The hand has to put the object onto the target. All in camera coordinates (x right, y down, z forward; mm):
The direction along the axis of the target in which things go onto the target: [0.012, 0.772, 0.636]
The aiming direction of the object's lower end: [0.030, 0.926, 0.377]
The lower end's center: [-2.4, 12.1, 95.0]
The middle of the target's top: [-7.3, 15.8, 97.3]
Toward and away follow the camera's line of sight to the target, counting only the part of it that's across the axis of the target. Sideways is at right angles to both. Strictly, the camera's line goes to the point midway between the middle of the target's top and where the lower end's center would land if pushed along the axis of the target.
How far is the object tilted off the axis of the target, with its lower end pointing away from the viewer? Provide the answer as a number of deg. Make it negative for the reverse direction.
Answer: -17

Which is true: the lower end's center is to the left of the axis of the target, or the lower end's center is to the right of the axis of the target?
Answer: right

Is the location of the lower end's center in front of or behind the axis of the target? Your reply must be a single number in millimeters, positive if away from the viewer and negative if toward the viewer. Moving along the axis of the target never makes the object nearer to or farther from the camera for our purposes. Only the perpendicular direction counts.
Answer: 0.1
